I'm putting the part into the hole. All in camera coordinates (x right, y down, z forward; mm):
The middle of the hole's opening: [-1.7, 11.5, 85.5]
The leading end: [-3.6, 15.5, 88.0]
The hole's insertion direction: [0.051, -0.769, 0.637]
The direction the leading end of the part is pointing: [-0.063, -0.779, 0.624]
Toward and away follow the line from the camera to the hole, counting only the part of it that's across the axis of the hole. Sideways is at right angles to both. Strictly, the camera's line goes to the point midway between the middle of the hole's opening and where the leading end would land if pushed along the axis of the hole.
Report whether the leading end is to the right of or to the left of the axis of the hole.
left
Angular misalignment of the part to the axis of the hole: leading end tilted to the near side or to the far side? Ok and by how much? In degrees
1° to the near side
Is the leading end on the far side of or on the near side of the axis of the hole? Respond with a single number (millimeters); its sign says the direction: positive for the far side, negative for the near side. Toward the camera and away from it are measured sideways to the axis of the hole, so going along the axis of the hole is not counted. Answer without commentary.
4.6
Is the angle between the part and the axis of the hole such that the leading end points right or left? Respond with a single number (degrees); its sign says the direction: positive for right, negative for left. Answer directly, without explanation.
-7
